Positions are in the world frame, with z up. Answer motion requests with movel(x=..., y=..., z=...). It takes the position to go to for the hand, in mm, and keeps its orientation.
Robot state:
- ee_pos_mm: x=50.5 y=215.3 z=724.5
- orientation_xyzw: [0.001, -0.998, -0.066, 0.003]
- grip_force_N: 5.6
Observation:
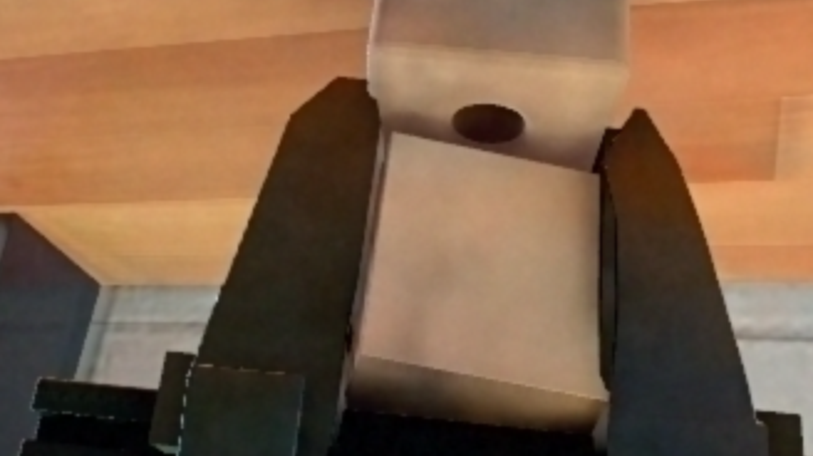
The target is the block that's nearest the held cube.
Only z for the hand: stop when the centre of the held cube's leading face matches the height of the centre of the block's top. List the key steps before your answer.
Now at x=50.5 y=215.3 z=724.5
Move by x=0.0 y=0.0 z=-5.8
x: 50.5 + 0.0 = 50.5
y: 215.3 + 0.0 = 215.3
z: 724.5 - 5.8 = 718.7
So: movel(x=50.5, y=215.3, z=718.7)
